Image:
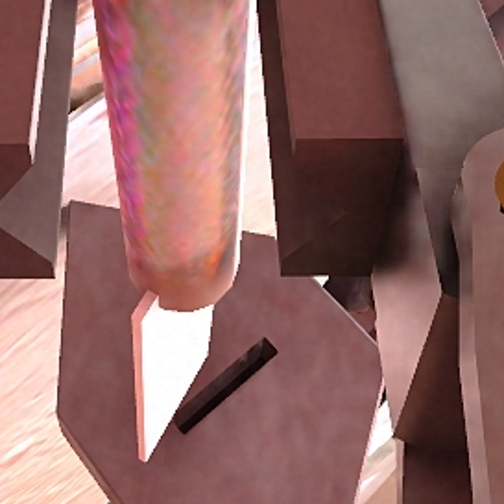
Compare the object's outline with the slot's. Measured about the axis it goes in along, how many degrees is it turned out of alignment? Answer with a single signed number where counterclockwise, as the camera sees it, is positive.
+19 degrees
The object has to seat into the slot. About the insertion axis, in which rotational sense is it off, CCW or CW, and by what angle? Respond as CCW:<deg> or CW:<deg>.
CCW:19
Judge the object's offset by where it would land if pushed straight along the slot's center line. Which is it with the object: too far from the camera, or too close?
Too close to the camera, 10.3 mm.
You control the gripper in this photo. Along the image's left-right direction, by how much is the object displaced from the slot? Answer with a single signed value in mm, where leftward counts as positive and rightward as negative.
+12.7 mm
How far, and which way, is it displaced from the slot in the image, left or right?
12.7 mm left
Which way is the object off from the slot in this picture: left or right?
left
